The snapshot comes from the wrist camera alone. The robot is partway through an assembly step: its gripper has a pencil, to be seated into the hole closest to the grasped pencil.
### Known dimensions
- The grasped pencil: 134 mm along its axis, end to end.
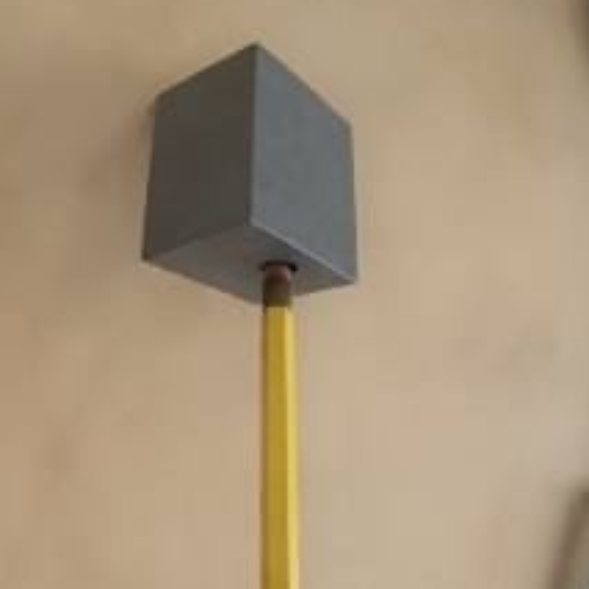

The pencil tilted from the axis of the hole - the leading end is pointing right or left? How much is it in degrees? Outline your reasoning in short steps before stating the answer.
Leading end at [276, 271]
50 mm back along its center line: [278, 449]
If it were straight, that would be at [275, 464]
The difference has a component of 2.4 px right
At about 4.32 px/mm, that's 2.4 / 4.32 = 0.6 mm
Its rear end leans asin(0.6 / 50) = 1° that way, so its leading end points left
=> 1° left

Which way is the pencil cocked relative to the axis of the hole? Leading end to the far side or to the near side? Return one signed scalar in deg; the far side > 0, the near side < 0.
18

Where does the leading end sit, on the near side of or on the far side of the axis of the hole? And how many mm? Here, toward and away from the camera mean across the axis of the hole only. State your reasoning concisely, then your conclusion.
Leading end at [276, 271], hole at [278, 268]
Gap along the axis ≈ 1.1 mm
Pushed straight in, it lands at [276, 267]
Its miss has a component of 1.2 px to the near side
Scale that way ≈ 1.43 px/mm
Offset = 1.2 / 1.43 = 0.8 mm
=> 0.8 mm to the near side

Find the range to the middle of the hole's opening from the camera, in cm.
15.5 cm

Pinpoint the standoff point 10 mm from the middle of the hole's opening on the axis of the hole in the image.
[278, 304]

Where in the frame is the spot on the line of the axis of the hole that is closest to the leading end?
[278, 272]
